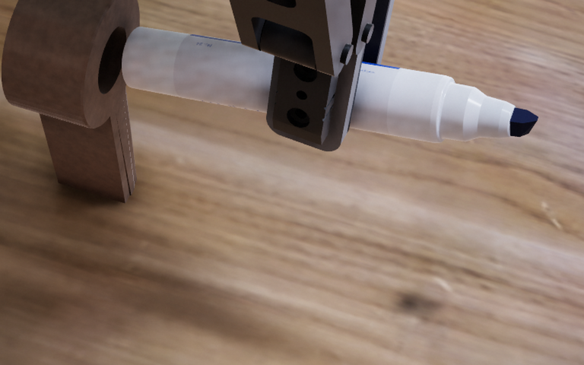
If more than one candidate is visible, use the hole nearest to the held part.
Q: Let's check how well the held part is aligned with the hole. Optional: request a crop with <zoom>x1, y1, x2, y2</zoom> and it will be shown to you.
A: <zoom>70, 0, 330, 260</zoom>
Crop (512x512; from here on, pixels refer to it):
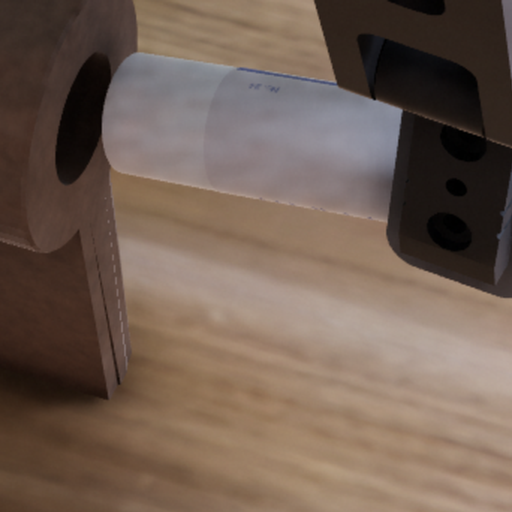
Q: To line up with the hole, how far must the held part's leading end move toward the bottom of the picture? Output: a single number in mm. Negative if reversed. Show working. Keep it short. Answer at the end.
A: Leading end at [130, 112], hole at [83, 118]
Gap along the axis ≈ 5.9 mm
Pushed straight in, it lands at [93, 102]
Its miss has a component of 18.2 px toward the top of the picture
Scale that way ≈ 6.73 px/mm
Offset = 18.2 / 6.73 = 2.7 mm
Answer: 2.7
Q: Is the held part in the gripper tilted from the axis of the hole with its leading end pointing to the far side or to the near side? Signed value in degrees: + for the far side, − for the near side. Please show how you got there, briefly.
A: If it were straight, the held part would be seen about 73° from end-on
It's seen about 63° from end-on
Its tail end leans 73 - 63 = 10° to the near side, so its leading end points to the far side
Answer: 10
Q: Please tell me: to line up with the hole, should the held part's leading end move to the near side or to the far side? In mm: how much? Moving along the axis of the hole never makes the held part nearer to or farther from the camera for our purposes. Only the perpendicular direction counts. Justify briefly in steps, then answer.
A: Leading end at [130, 112], hole at [83, 118]
Gap along the axis ≈ 5.9 mm
Pushed straight in, it lands at [93, 102]
Its miss has a component of 5.3 px to the far side
Scale that way ≈ 2.09 px/mm
Offset = 5.3 / 2.09 = 2.5 mm
Answer: 2.5 mm to the near side
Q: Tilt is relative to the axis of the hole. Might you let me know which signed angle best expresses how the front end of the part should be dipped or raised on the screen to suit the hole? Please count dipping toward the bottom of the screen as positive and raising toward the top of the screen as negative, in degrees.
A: -6°
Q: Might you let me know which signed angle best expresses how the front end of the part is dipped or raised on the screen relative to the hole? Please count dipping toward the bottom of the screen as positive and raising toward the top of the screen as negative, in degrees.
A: +6°
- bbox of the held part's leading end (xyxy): [100, 52, 158, 172]
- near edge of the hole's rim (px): [62, 112]
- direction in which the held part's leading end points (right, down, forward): [-0.93, -0.18, 0.33]
